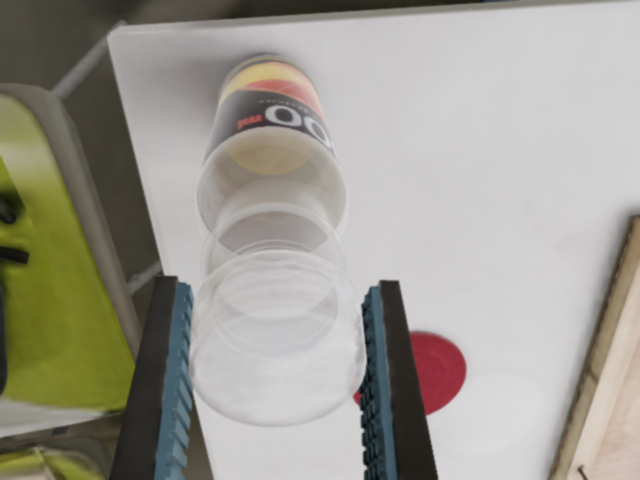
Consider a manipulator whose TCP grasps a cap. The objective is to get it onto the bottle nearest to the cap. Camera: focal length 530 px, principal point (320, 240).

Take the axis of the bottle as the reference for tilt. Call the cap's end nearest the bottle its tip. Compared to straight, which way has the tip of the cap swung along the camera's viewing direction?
Toward the camera
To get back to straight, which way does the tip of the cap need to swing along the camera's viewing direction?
Away from the camera
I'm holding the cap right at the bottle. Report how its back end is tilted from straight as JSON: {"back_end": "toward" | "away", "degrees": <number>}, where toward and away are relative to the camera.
{"back_end": "away", "degrees": 5}
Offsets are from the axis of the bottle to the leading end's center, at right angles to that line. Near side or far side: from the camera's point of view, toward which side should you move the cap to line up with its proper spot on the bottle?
Near side
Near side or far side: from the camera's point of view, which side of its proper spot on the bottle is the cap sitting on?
Far side
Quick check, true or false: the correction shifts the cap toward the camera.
True
